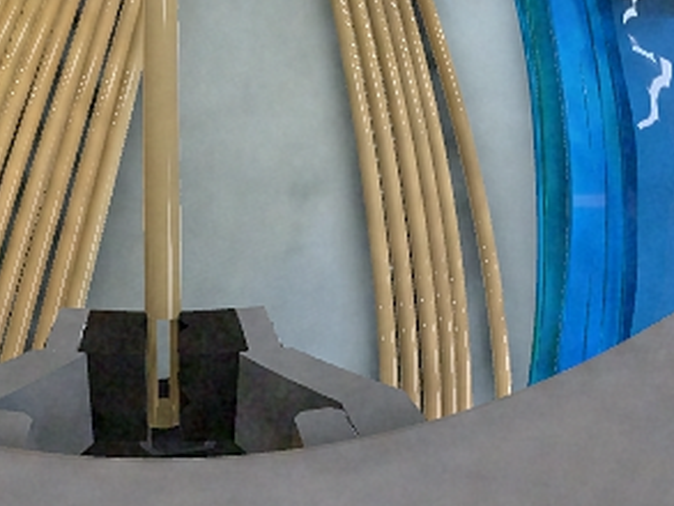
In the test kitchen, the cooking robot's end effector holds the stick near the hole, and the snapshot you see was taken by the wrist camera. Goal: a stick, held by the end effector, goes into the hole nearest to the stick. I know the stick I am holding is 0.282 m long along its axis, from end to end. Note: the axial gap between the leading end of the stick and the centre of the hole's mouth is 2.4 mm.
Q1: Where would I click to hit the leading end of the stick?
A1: (163, 423)
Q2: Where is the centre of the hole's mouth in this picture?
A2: (177, 429)
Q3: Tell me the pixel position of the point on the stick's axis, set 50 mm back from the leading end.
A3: (161, 151)
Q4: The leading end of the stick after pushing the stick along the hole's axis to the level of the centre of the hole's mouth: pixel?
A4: (164, 431)
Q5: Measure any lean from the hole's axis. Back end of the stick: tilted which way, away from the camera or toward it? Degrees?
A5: Away from the camera, 21°
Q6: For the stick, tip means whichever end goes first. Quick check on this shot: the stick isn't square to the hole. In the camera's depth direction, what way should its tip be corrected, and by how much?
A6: Away from the camera, 21°
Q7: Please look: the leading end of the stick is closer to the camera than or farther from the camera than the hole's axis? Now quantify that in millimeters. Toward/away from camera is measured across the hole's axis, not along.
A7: closer, 0.4 mm
